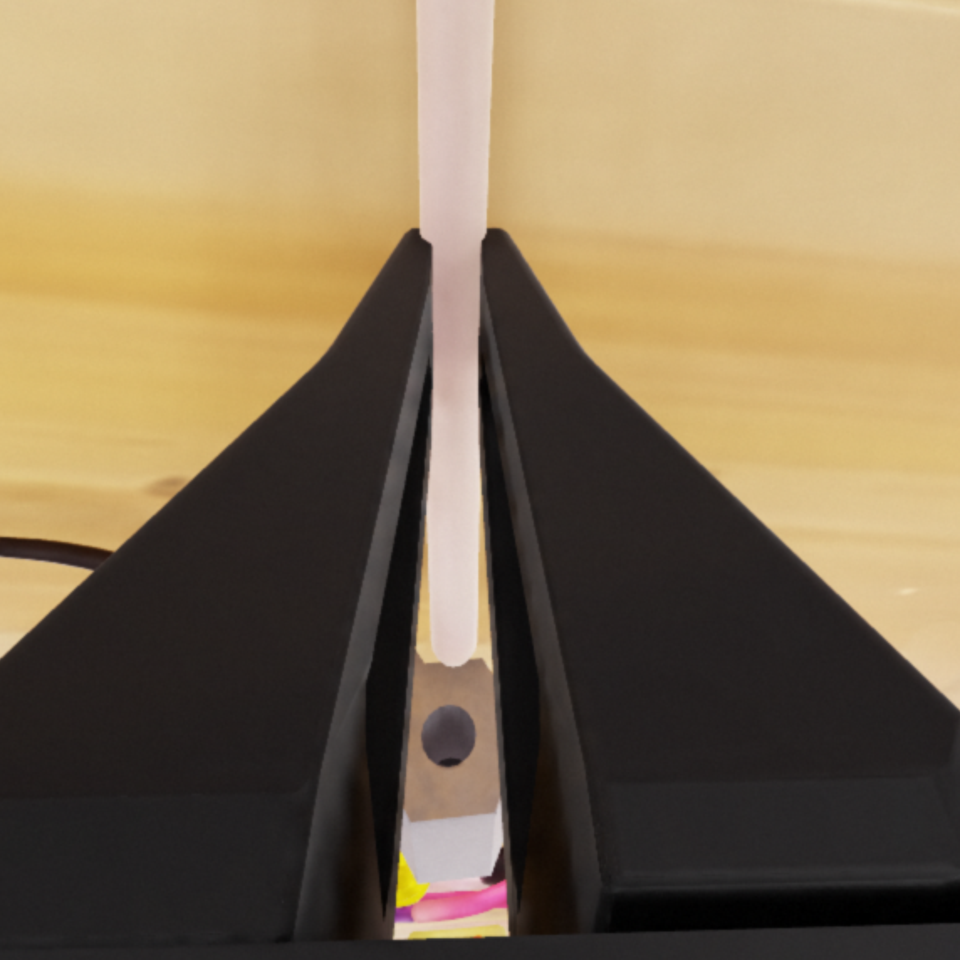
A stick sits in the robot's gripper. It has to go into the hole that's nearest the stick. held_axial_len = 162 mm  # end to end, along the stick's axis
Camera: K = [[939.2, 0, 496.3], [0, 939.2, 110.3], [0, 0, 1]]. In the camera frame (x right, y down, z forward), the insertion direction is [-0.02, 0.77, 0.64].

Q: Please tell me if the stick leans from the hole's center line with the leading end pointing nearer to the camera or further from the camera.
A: Nearer

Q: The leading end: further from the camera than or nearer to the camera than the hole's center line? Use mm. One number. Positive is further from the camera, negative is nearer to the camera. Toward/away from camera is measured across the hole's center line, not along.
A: +8.3

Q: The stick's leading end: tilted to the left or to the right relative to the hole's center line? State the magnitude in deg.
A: Left, 1°

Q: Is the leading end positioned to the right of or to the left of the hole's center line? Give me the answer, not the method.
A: Right

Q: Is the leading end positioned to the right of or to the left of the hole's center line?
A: Right

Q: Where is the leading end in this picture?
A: [454, 651]

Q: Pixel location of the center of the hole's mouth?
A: [448, 735]

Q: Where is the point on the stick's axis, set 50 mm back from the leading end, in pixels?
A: [455, 466]

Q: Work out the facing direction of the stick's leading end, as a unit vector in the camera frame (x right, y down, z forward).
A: [-0.03, 0.84, 0.54]

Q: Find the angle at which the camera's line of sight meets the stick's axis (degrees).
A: 27°

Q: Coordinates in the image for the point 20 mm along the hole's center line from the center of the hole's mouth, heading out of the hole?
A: [447, 691]

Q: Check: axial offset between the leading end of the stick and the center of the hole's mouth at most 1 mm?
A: No

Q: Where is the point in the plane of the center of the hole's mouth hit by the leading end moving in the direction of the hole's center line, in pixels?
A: [454, 681]

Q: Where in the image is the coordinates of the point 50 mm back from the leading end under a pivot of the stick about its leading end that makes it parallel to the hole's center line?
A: [451, 504]
